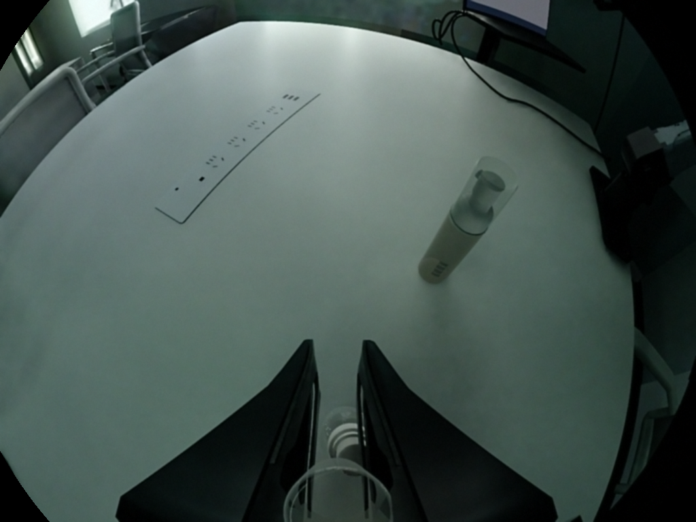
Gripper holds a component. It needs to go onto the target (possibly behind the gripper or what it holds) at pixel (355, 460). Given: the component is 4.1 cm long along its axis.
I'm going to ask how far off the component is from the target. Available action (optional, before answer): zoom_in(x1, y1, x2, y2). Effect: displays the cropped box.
zoom_in(270, 402, 390, 522)
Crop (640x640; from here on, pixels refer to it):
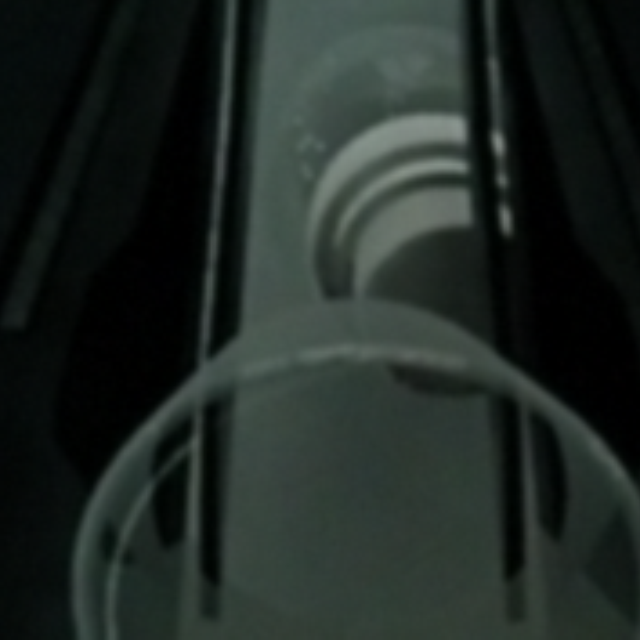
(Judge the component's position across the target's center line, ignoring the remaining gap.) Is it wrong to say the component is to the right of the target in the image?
Yes
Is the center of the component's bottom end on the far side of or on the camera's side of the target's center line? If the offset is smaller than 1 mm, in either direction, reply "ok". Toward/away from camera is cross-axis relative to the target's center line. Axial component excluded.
Far side
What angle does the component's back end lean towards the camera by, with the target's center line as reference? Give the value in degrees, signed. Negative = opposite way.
11.5
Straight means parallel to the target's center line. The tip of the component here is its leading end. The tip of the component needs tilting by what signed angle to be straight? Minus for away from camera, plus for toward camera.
+11.5°
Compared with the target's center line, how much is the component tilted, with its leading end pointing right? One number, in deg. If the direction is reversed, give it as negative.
-1.7
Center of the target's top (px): (457, 313)
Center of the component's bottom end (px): (356, 464)
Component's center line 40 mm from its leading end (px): (368, 601)
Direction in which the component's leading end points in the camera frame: [-0.05, 0.63, 0.78]
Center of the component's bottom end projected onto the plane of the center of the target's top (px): (355, 433)
